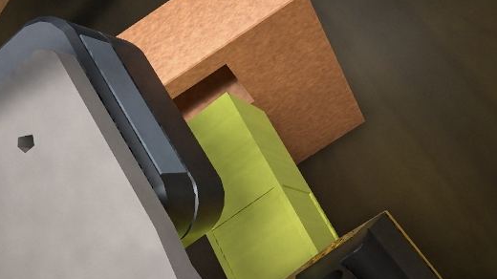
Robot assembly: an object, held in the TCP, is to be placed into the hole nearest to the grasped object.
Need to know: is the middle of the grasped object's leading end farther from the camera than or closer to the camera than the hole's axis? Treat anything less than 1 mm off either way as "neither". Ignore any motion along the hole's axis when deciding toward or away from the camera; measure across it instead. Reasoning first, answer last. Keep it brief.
Leading end at [214, 126], hole at [208, 105]
Gap along the axis ≈ 19.1 mm
Pushed straight in, it lands at [194, 88]
Its miss has a component of 20.4 px closer to the camera
Scale that way ≈ 1.54 px/mm
Offset = 20.4 / 1.54 = 13.2 mm
So: Closer
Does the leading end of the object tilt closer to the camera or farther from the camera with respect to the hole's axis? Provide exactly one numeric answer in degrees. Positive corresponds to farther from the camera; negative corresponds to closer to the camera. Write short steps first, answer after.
If it were straight, the object would be seen about 57° from end-on
It's seen about 64° from end-on
Its tail end leans 64 - 57 = 7° farther from the camera, so its leading end points closer to the camera
So: -7
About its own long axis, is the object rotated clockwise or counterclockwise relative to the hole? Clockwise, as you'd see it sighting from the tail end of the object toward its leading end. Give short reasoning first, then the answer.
Across its leading end, its midline runs from [183, 149] to [246, 102]
Matched to the hole, that would run from [180, 147] to [249, 104]
So it's rolled about 11° counterclockwise
So: Counterclockwise
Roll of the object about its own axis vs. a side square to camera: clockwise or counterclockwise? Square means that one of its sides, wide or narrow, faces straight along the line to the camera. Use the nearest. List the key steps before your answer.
Across its leading end, its midline runs from [183, 149] to [246, 102]
Square to the camera, that would run from [178, 145] to [250, 106]
So it's rolled about 19° counterclockwise
So: Counterclockwise
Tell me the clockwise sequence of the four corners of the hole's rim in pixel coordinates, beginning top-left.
[156, 109], [225, 63], [254, 100], [192, 141]
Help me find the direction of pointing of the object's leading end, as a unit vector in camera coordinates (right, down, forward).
[-0.45, -0.79, 0.43]
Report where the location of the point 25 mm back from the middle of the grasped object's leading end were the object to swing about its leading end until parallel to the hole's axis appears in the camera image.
[243, 180]
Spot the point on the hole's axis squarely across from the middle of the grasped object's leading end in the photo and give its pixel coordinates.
[227, 141]
